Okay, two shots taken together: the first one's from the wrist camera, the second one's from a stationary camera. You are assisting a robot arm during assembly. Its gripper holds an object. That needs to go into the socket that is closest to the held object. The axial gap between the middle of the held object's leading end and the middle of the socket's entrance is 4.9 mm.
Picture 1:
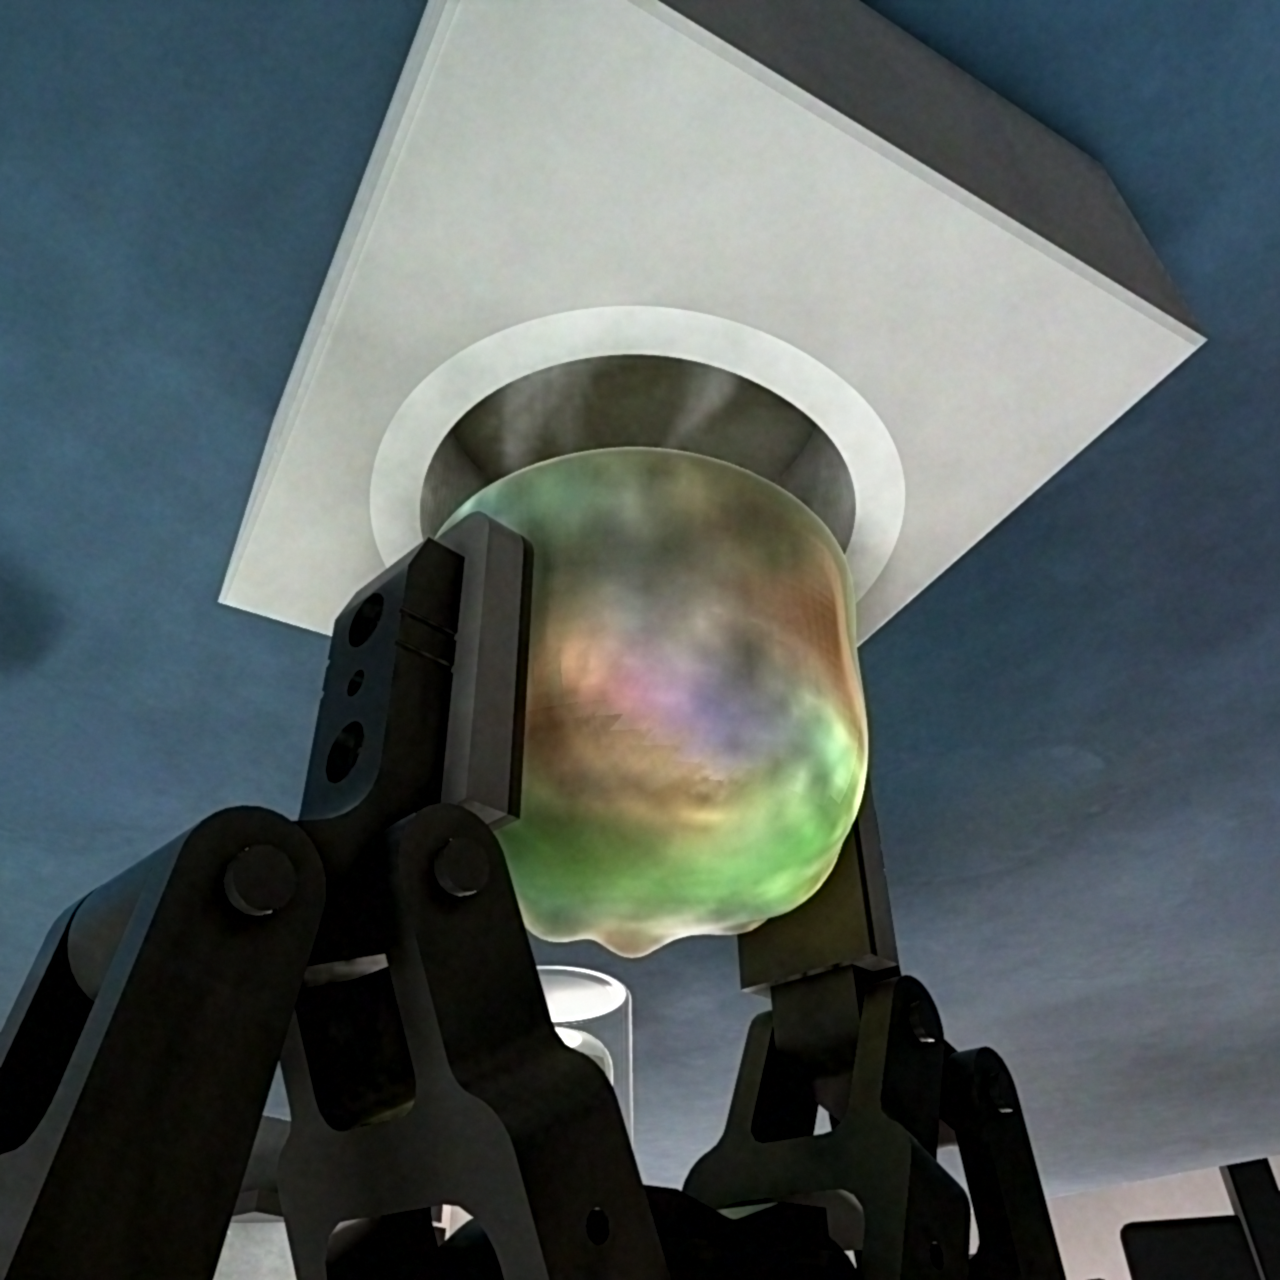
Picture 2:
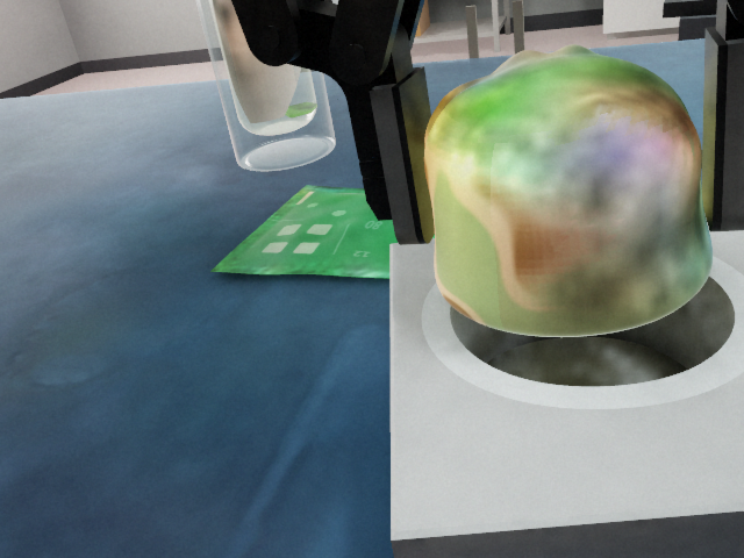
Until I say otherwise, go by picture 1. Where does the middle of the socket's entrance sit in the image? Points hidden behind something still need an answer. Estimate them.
(638, 532)
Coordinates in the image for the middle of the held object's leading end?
(633, 586)
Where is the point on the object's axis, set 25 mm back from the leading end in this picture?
(637, 734)
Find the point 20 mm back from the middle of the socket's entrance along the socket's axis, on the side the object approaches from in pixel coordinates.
(641, 638)
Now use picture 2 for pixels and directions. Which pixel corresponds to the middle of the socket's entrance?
(584, 303)
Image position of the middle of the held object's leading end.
(567, 274)
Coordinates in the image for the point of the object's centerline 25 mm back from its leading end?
(560, 175)
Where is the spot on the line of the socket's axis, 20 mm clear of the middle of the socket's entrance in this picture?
(584, 227)
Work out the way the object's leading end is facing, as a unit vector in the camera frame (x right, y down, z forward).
[0.18, 0.89, 0.43]
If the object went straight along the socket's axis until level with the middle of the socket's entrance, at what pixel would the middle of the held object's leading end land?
(567, 292)
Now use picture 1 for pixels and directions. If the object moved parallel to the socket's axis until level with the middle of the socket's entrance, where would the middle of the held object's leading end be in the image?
(633, 562)
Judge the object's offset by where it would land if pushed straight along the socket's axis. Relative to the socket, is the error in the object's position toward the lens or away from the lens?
Away from the lens
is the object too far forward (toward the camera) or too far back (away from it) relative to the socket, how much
too far back, 6 mm
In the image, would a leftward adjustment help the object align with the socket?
No
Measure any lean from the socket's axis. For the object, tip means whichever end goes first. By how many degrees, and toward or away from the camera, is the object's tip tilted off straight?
4 degrees, toward the camera.
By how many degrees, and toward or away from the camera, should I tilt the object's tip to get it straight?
4 degrees, away from the camera.
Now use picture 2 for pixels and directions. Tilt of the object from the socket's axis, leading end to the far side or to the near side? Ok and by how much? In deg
3 degrees to the near side
